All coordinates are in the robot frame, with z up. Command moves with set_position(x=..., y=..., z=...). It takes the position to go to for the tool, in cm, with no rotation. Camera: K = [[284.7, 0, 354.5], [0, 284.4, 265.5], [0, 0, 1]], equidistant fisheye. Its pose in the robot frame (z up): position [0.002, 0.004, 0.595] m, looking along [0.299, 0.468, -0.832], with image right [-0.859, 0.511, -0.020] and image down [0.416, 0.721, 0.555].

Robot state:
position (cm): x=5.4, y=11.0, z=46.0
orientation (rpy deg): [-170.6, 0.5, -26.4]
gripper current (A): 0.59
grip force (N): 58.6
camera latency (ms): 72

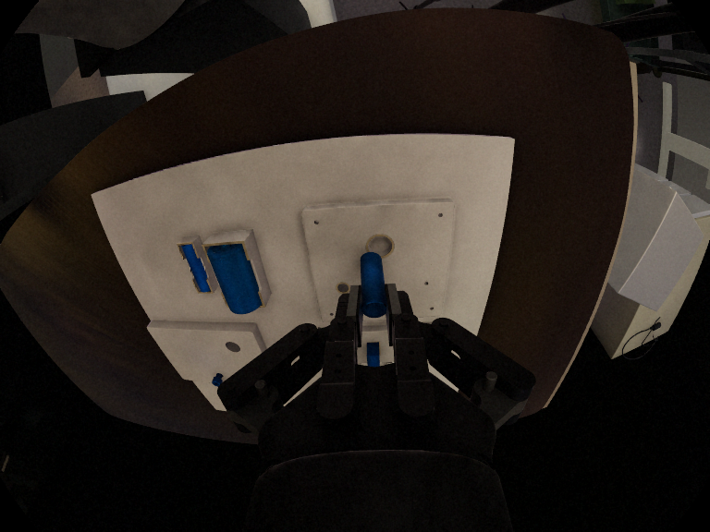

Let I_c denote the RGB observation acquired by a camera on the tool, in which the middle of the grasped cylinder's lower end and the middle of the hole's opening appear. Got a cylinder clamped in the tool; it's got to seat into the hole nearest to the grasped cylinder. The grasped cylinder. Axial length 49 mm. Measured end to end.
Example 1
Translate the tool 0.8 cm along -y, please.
set_position(x=5.4, y=10.2, z=46.0)
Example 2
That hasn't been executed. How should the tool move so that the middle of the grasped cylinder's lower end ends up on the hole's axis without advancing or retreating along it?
set_position(x=4.5, y=10.8, z=46.0)
